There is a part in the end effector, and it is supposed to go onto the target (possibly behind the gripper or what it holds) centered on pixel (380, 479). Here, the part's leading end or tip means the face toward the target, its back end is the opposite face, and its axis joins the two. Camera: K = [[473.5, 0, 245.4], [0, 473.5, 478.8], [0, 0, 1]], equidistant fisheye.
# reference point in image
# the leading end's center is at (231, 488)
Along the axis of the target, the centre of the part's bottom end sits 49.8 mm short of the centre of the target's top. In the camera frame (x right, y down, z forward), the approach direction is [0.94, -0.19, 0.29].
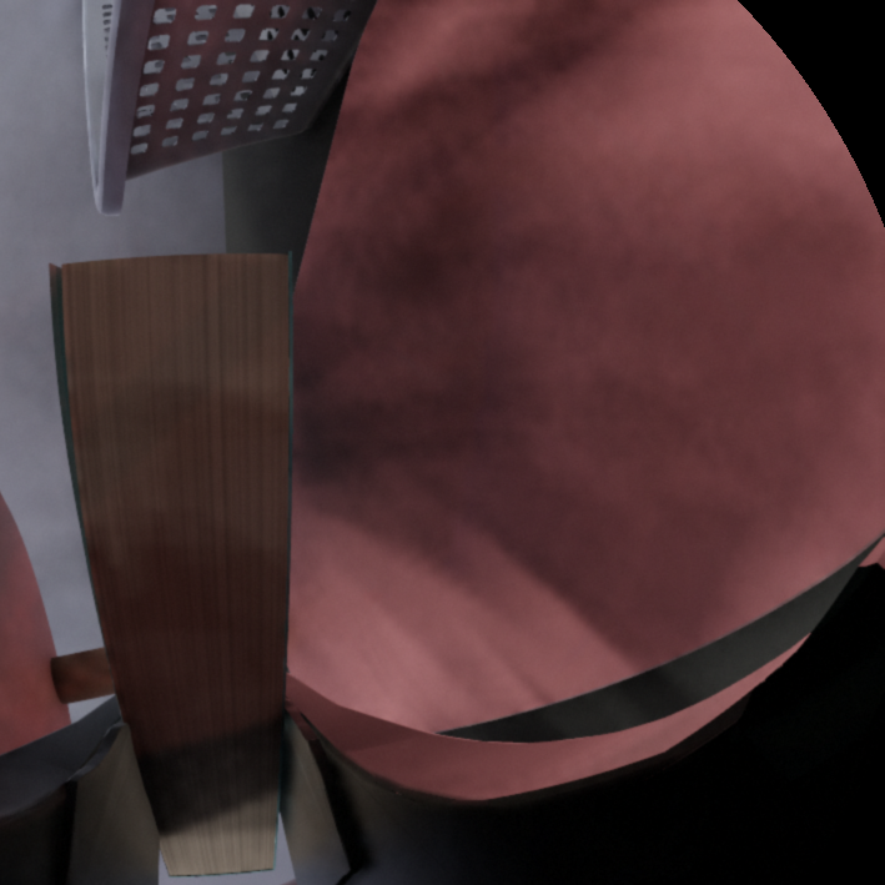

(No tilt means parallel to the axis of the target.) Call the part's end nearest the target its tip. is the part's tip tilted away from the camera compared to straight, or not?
no

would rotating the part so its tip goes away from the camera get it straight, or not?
yes

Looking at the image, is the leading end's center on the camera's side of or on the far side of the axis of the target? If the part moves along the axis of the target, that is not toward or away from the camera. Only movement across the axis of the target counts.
far side

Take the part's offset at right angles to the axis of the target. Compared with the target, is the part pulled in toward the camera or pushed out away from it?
Pushed out

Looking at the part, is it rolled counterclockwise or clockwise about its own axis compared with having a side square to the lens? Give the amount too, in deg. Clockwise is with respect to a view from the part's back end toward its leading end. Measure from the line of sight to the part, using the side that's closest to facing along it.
19 degrees clockwise

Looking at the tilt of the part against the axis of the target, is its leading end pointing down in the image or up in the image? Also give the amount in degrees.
9 degrees down

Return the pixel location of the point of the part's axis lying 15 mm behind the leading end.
(187, 490)

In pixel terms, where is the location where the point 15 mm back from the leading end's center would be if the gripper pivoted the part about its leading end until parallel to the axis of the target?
(189, 497)

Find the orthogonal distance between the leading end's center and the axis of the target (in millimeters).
17
